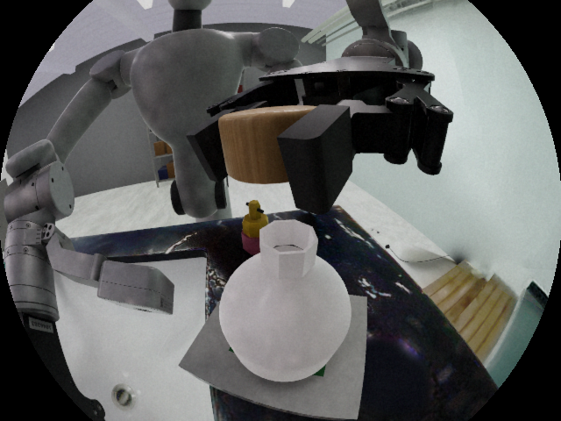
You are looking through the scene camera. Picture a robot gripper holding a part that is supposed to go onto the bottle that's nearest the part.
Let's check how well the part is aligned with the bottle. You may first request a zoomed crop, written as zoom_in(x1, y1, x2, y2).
zoom_in(130, 20, 410, 300)
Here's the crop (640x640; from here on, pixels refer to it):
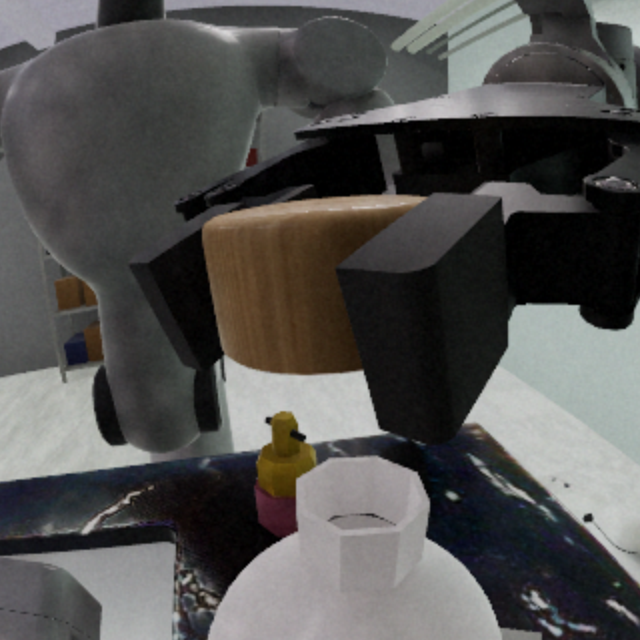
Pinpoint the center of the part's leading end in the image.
[333, 328]
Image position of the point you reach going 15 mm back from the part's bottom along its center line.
[323, 216]
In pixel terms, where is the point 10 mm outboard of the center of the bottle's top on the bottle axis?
[362, 441]
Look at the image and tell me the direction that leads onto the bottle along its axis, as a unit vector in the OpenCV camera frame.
[0.00, 0.87, 0.48]
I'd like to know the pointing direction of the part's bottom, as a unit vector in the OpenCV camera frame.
[0.07, 0.83, 0.55]
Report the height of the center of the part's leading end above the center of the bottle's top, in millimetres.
30 mm
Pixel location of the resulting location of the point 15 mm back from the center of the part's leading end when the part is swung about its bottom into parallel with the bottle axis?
[332, 215]
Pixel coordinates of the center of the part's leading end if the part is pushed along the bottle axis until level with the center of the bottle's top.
[334, 510]
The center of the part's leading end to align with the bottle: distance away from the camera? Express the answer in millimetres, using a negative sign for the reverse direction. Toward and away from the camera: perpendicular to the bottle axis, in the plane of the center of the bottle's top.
+6
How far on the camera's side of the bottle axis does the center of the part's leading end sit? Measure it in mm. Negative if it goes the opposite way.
+6
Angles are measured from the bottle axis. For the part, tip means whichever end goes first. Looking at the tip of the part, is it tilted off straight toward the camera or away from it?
Away
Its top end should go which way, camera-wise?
Away from the camera.
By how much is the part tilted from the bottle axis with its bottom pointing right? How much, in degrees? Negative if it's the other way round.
+4
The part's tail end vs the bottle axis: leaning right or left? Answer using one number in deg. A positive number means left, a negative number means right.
+4
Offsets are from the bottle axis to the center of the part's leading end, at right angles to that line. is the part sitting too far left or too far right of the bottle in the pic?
too far left
